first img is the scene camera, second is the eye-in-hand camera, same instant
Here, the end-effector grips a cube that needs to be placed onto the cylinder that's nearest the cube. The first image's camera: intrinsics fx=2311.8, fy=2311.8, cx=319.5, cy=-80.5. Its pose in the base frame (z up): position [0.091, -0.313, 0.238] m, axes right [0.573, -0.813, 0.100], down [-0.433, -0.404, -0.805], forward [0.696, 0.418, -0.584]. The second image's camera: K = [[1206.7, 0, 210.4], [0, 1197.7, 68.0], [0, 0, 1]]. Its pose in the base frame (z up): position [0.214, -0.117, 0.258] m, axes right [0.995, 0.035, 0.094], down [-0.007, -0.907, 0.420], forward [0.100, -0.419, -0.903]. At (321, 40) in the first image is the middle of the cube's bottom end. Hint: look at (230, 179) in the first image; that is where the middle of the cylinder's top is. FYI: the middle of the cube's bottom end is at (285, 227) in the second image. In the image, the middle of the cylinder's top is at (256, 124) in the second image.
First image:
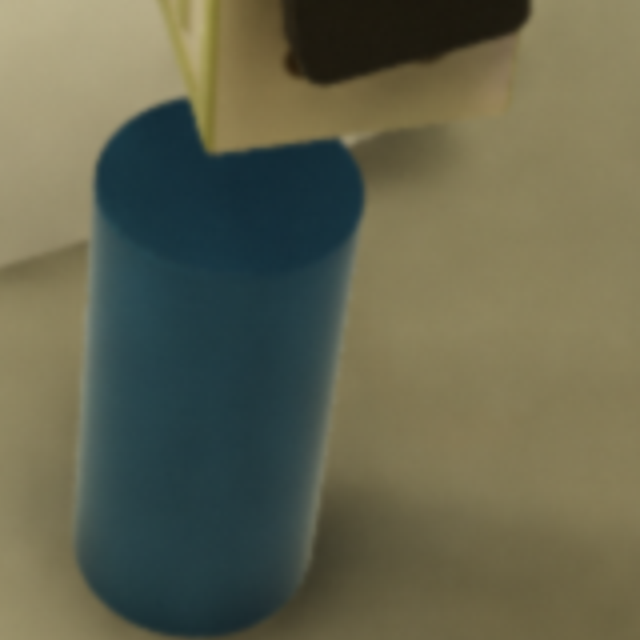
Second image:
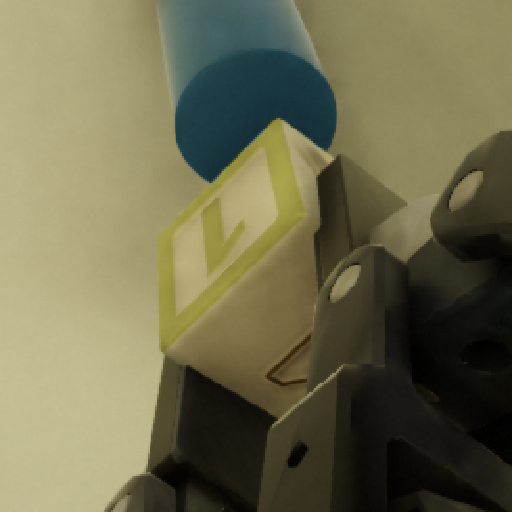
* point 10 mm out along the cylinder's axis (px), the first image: (238, 107)
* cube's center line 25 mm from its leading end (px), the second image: (307, 320)
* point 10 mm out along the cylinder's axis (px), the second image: (264, 151)
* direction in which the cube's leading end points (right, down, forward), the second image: [-0.07, -0.41, 0.91]
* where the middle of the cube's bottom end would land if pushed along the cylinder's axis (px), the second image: (266, 161)
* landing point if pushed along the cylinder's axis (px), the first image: (301, 201)
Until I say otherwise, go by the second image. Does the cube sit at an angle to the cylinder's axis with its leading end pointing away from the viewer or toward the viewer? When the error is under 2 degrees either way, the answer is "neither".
neither
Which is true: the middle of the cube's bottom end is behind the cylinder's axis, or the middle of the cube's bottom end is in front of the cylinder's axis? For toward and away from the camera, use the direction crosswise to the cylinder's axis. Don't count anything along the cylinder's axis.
behind
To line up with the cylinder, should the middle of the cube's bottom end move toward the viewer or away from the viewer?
toward
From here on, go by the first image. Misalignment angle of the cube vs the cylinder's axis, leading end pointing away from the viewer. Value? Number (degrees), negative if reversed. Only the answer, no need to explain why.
1
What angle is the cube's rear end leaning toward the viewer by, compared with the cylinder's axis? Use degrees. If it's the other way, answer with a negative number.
1
